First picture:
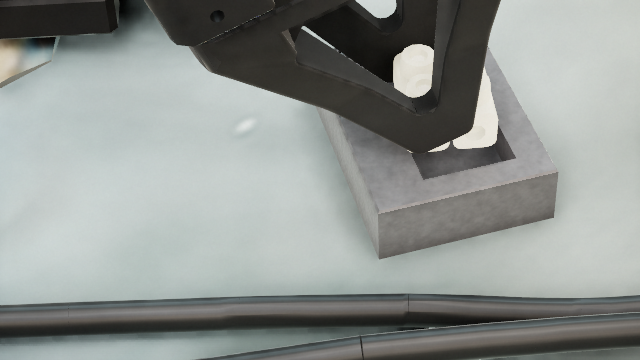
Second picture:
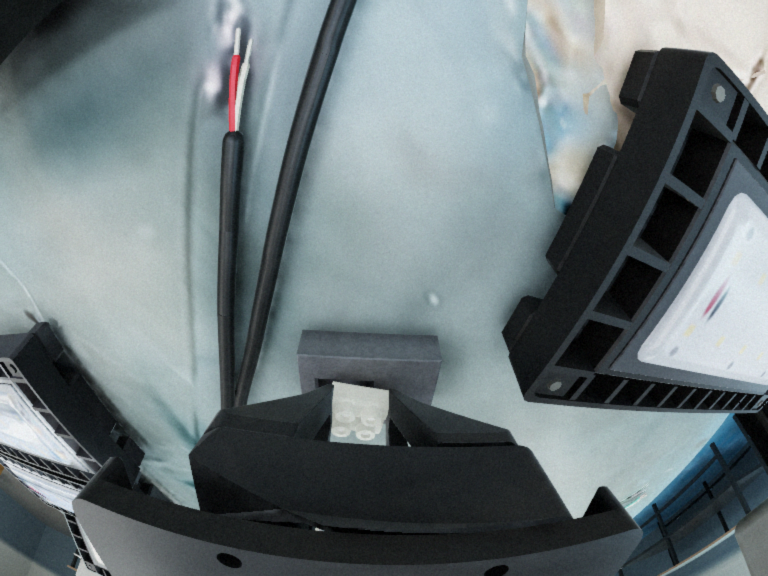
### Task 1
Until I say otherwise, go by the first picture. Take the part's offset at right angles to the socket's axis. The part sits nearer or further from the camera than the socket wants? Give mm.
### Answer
Further, 4.8 mm.
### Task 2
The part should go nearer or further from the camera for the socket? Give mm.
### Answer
Nearer, 4.8 mm.
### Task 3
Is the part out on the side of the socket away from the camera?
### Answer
Yes
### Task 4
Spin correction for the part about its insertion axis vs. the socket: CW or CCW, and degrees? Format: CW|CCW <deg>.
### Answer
CCW 10
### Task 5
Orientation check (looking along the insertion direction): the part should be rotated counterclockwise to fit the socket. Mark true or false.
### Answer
True
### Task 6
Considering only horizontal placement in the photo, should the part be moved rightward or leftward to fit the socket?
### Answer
It should be moved rightward.
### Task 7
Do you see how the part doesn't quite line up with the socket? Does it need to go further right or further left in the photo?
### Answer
It needs to go further right.
